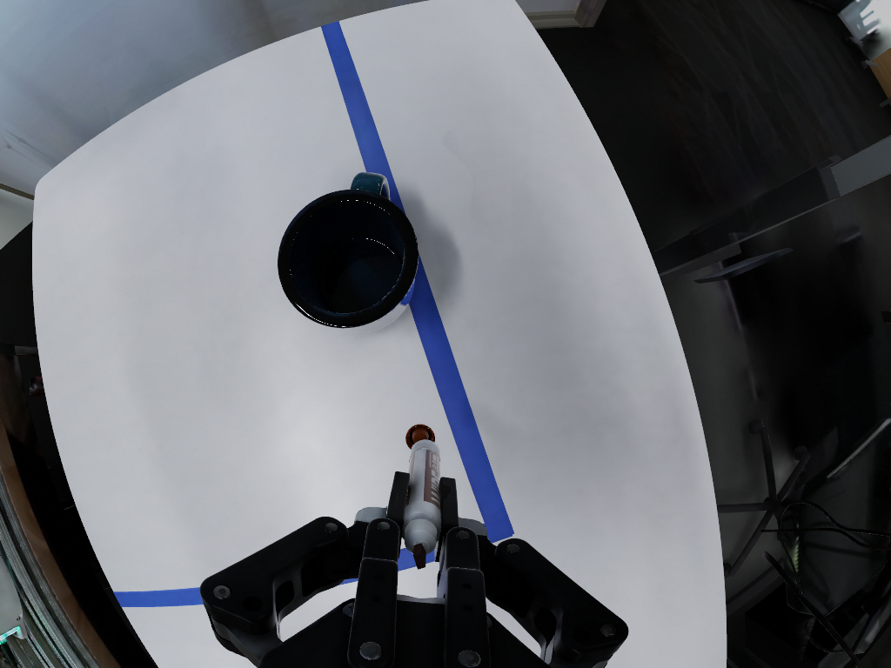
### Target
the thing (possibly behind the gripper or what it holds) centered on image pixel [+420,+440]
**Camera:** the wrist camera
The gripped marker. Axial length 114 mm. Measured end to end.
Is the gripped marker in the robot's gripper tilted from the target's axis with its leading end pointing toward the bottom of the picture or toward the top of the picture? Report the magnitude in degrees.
up, 8 degrees
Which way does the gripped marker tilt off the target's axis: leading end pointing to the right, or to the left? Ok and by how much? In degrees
right, 2 degrees
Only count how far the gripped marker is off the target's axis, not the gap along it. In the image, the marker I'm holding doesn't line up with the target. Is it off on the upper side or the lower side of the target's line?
lower
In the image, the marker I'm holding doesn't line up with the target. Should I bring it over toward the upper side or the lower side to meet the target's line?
upper
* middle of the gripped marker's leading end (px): (425, 453)
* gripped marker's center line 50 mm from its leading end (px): (423, 487)
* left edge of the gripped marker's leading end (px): (410, 452)
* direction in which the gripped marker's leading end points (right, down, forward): [-0.03, -0.06, 1.00]
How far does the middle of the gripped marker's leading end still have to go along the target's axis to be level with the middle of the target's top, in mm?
Hard to tell when looking along the axis: about 3 to 29 mm. A side view would help.
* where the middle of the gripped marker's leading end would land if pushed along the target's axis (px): (425, 451)
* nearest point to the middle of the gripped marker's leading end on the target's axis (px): (420, 442)
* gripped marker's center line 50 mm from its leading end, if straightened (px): (425, 474)
